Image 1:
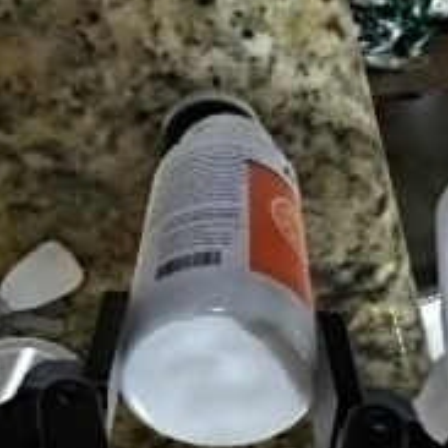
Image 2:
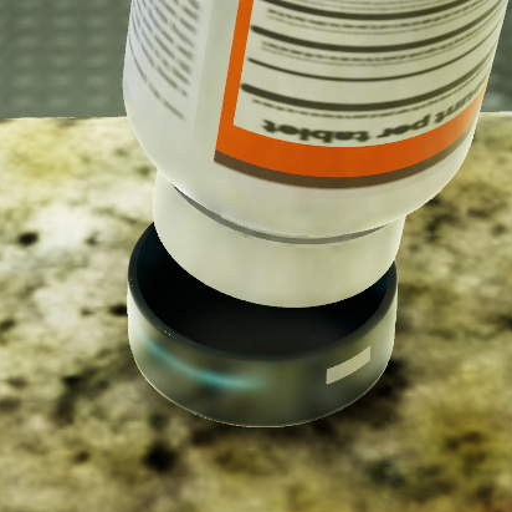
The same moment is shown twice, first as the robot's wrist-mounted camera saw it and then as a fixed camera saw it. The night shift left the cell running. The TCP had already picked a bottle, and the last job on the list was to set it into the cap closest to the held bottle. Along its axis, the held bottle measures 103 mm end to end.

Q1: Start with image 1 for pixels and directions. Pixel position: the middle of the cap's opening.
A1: (211, 149)
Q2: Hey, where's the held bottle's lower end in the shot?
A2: (226, 156)
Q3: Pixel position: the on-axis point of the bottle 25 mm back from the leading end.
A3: (225, 196)
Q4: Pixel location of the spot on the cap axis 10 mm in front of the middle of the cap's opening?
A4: (211, 160)
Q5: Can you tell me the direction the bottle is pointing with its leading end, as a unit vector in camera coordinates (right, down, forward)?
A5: [0.01, -0.49, 0.87]
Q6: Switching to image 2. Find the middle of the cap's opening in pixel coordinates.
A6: (262, 269)
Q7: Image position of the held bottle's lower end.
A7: (276, 218)
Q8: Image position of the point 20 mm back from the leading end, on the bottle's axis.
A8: (295, 115)
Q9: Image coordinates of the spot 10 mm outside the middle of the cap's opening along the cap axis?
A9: (264, 217)
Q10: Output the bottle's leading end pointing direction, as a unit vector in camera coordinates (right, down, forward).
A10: [-0.13, 0.71, 0.70]
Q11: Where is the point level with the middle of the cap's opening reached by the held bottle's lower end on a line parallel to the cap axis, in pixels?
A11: (276, 245)
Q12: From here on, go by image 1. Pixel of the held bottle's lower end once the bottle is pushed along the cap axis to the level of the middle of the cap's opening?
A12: (226, 150)
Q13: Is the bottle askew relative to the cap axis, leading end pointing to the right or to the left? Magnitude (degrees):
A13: 1 deg right
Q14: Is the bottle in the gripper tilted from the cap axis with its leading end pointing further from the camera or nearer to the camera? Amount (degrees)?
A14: 7 deg nearer
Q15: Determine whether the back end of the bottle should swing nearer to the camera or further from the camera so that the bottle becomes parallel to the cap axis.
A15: Nearer
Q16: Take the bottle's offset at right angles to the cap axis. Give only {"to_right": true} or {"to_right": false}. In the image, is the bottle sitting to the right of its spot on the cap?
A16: {"to_right": true}
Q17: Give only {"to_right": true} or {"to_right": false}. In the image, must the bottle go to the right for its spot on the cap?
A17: {"to_right": false}
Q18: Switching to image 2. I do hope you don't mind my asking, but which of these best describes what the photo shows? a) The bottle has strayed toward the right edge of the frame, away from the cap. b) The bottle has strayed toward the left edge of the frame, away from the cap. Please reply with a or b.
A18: a
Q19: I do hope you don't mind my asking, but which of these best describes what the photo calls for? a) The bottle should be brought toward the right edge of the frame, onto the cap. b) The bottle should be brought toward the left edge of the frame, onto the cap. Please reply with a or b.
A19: b
